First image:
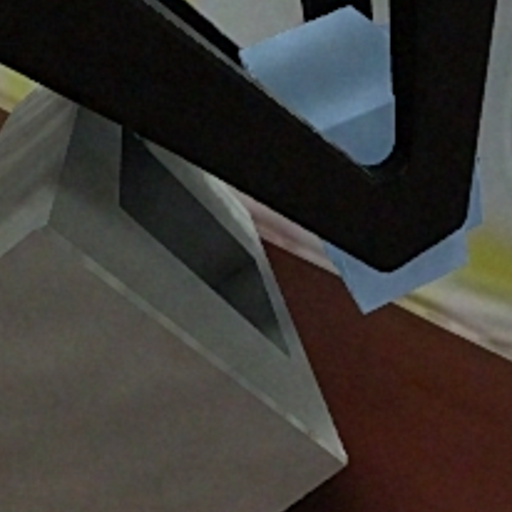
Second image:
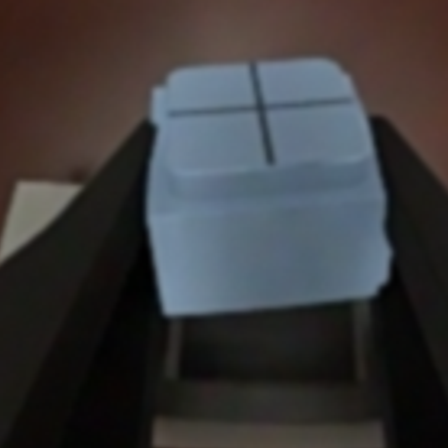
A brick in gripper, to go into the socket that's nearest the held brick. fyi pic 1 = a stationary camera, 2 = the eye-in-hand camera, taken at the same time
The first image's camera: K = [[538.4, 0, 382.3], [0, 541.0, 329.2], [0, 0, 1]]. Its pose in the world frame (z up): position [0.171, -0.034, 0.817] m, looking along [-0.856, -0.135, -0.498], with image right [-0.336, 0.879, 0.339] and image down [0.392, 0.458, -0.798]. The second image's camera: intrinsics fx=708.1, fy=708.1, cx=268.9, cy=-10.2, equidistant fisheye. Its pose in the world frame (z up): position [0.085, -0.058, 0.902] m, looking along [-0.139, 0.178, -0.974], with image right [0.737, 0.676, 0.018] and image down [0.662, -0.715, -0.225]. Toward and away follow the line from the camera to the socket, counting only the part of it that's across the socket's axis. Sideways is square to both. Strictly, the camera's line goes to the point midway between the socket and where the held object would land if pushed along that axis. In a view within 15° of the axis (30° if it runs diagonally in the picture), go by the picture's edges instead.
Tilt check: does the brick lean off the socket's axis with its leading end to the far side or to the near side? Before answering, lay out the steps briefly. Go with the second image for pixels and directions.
If it were straight, the brick would be seen about 32° from end-on
It's seen about 46° from end-on
Its back end leans 46 - 32 = 14° to the far side, so its leading end points to the near side
Answer: Near side
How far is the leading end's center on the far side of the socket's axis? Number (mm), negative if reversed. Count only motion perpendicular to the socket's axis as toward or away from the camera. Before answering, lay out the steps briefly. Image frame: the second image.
The second image: leading end at (264, 233), socket at (267, 296)
The first image: leading end at (301, 186), socket at (205, 239)
Let g be the gap along the axis, d the offset away from the second image's camera, and s the offset to the right in the second image
s ≈ -0.2 mm
In the second image it looks 10.0 mm out along the axis: 0.45 g + 0.89 d = 10.0
In the first image it looks 16.5 mm out along the axis: 0.97 g + 0.1 d - 0.21 s = 16.5
Solving: g = 16.7 mm, d = 2.8 mm
Answer: +2.8
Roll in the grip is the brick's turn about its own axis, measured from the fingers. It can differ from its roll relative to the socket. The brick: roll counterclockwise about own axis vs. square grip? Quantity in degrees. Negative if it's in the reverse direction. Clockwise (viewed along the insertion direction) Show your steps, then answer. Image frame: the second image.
Across its leading end, its midline runs from (163, 241) to (363, 223)
Square in the fingers, that would run from (164, 233) to (365, 230)
So it's rolled about 6° counterclockwise
Answer: +6
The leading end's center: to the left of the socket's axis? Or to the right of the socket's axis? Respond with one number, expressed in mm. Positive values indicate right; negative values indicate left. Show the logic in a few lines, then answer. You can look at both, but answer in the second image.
Leading end at (264, 233), socket at (267, 296)
Gap along the axis ≈ 16.7 mm
Pushed straight in, it lands at (265, 282)
Its miss has a component of 1.1 px left
Scale that way ≈ 5.74 px/mm
Offset = 1.1 / 5.74 = 0.2 mm
Answer: -0.2
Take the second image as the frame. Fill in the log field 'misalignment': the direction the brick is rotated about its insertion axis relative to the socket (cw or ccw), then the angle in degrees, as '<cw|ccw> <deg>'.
ccw 8
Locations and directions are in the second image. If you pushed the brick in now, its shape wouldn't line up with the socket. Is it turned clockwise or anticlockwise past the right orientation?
It's turned anticlockwise past it.
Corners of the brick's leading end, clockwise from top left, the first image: (236, 50), (297, 139), (364, 316), (303, 213)
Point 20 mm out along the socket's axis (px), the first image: (308, 159)
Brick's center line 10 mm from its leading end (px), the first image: (359, 159)
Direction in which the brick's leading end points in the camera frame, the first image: [-0.89, 0.44, -0.11]
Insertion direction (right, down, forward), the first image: [-0.80, 0.59, 0.08]
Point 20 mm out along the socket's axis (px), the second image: (265, 238)
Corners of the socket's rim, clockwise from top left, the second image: (181, 217), (356, 219), (366, 381), (164, 378)
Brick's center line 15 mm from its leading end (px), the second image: (262, 159)
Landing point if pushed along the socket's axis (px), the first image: (218, 251)
